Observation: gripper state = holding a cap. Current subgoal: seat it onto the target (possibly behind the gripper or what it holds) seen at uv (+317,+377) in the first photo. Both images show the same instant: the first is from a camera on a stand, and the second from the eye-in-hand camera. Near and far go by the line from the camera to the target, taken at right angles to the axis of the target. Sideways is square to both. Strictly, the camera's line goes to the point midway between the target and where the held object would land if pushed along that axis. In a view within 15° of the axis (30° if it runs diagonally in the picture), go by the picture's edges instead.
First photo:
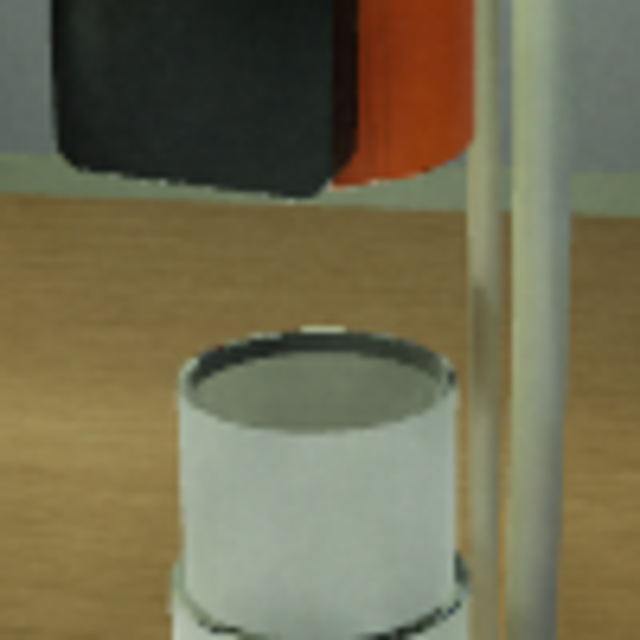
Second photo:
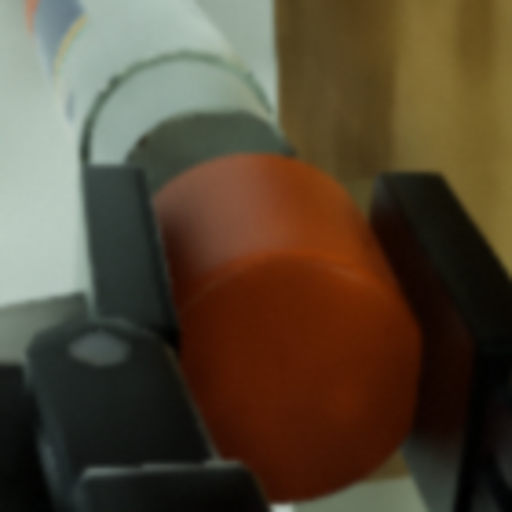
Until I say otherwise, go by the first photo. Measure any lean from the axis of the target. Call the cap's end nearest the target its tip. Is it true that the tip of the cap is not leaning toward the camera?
Yes
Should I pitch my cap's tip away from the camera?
No.
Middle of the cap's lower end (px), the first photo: x=308, y=132
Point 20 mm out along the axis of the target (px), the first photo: x=312, y=150
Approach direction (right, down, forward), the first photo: [0.03, 0.97, 0.23]
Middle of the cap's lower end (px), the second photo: x=248, y=269
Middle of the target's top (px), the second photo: x=209, y=199
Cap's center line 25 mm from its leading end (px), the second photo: x=285, y=384
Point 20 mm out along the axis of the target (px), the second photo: x=246, y=266
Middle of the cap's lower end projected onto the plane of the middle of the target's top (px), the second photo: x=207, y=197
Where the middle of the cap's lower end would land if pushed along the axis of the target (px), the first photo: x=313, y=378
